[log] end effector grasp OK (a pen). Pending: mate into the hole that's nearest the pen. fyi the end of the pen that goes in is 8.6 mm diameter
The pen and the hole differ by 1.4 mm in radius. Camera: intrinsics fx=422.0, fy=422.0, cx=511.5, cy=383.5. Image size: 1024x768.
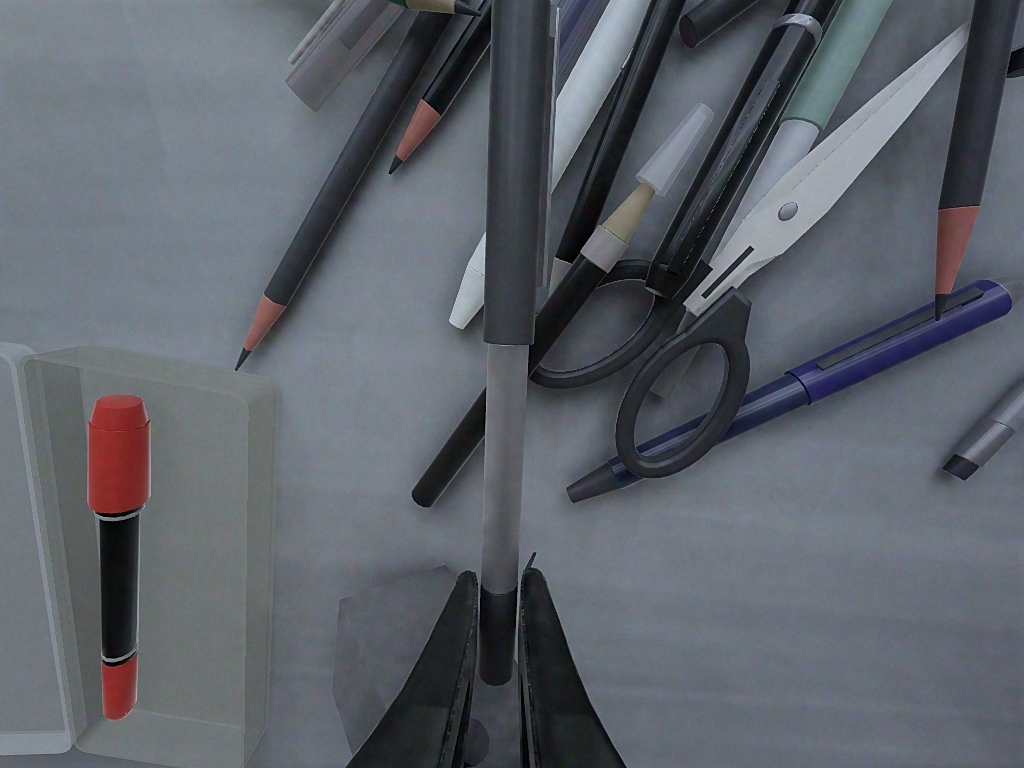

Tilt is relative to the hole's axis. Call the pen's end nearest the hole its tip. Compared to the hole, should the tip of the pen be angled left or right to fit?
Left.

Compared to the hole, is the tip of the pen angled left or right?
Right.

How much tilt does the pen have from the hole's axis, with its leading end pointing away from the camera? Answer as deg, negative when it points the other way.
-4

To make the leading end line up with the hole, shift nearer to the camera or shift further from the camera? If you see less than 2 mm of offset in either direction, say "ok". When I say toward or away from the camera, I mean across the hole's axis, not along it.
Nearer

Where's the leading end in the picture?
[496, 670]

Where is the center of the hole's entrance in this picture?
[466, 741]

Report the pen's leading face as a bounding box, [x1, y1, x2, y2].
[478, 655, 513, 686]

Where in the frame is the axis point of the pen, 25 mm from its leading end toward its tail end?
[499, 576]

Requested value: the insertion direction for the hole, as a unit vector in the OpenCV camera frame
[-0.18, 0.94, 0.28]

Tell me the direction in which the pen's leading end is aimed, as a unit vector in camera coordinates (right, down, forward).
[-0.04, 0.98, 0.20]

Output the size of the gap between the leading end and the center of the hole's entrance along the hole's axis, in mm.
21

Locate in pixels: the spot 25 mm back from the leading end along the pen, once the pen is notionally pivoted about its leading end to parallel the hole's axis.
[515, 584]

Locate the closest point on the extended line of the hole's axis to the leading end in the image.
[480, 677]

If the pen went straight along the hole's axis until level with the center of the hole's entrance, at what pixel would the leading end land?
[482, 733]
